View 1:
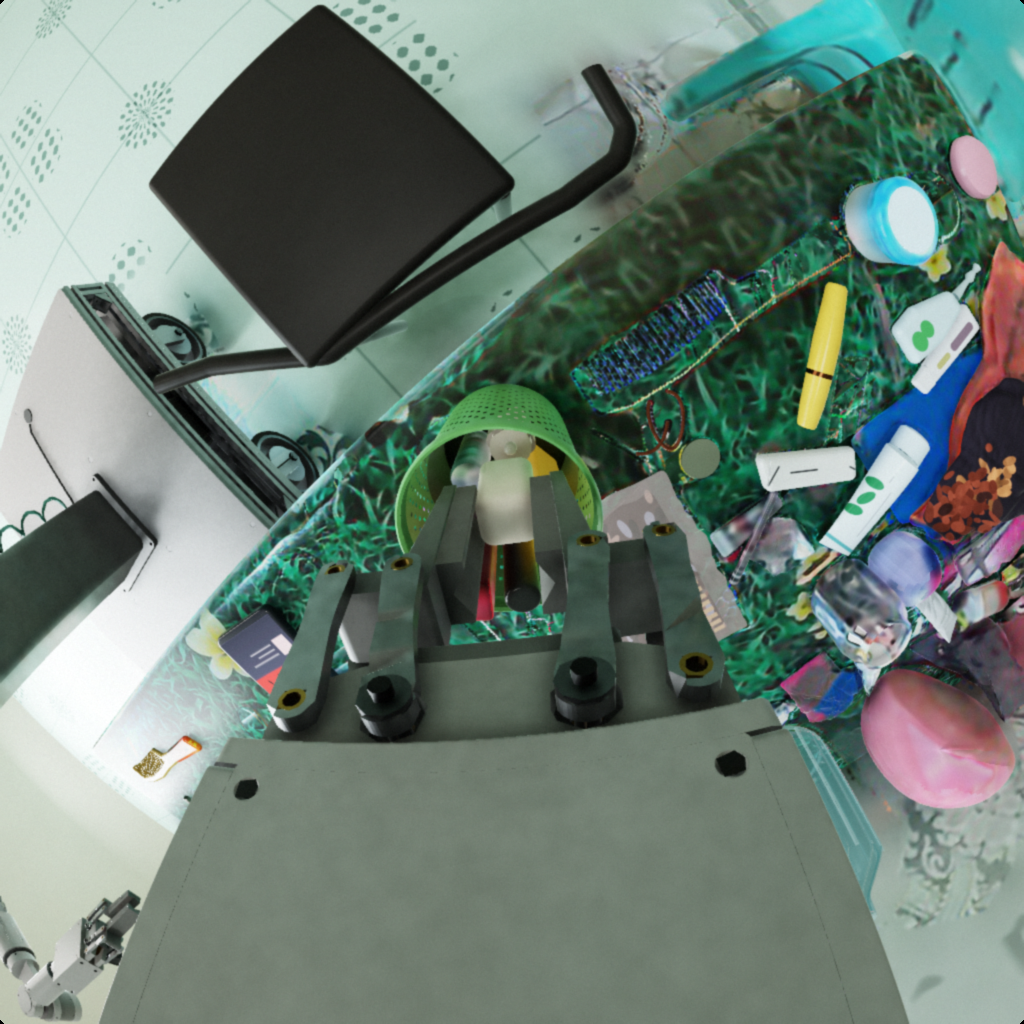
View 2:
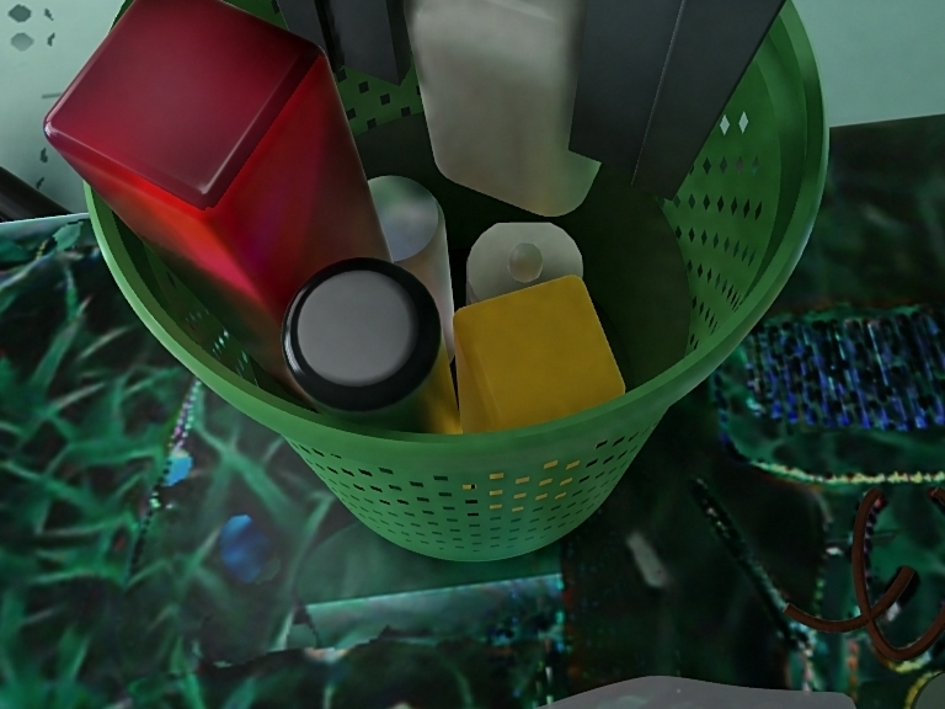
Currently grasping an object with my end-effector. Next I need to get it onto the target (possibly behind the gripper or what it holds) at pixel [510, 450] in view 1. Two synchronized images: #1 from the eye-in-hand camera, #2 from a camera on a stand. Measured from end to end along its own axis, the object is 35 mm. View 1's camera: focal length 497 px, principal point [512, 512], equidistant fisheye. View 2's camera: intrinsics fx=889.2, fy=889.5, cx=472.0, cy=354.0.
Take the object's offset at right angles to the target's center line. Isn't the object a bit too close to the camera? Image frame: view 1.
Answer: No
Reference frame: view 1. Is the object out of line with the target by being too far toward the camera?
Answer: No
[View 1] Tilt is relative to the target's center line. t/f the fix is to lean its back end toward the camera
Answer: true
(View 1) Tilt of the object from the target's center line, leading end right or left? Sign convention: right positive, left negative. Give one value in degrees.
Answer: -1
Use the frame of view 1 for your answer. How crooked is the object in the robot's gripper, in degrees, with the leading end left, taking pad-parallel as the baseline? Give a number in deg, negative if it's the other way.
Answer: 0
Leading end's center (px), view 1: [507, 481]
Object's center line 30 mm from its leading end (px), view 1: [506, 516]
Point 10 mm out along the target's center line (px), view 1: [509, 456]
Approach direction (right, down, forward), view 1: [0.01, -0.42, 0.91]
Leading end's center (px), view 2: [525, 135]
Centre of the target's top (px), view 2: [526, 252]
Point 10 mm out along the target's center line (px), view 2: [528, 224]
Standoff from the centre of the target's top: 36.5 mm
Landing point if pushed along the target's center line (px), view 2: [518, 258]
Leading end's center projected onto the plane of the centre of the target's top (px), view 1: [509, 453]
